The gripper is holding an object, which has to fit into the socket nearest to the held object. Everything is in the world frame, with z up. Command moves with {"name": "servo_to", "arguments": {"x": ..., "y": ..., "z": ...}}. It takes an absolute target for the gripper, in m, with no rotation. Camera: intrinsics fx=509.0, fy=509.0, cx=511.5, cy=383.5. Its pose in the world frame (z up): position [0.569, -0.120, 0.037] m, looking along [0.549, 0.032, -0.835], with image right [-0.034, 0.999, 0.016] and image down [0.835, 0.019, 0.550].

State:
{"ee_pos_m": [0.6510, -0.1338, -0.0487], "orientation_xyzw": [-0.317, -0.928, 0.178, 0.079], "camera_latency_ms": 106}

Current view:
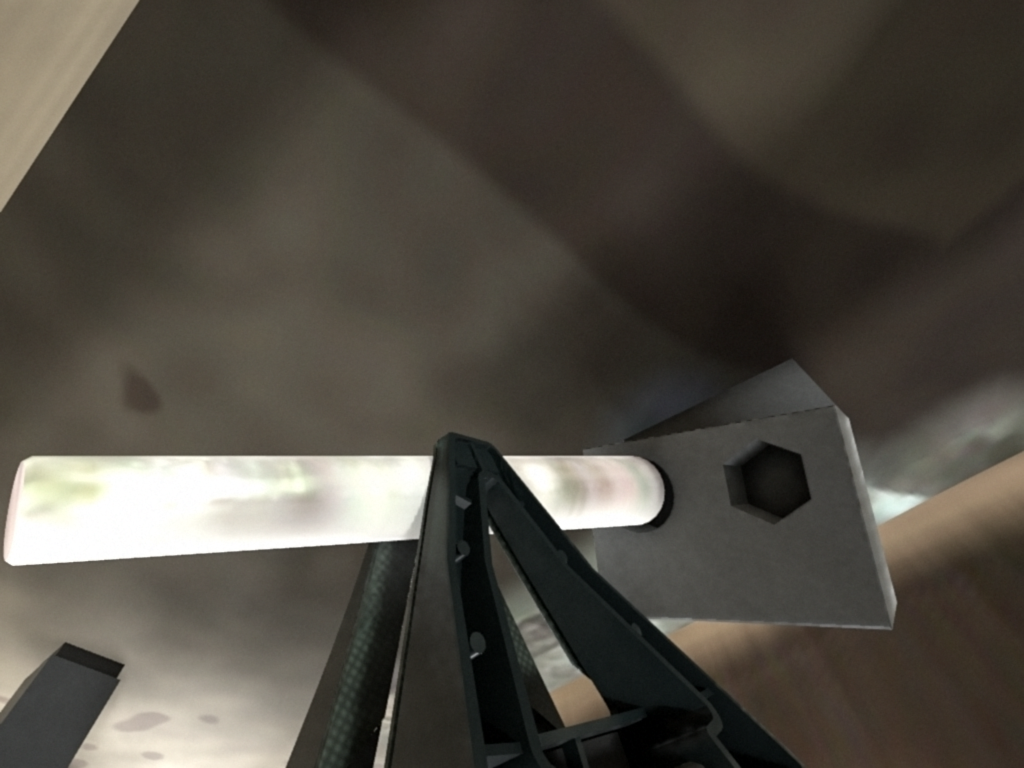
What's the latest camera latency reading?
106 ms

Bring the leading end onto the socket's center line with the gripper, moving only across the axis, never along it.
{"name": "servo_to", "arguments": {"x": 0.6520, "y": -0.1336, "z": -0.0475}}
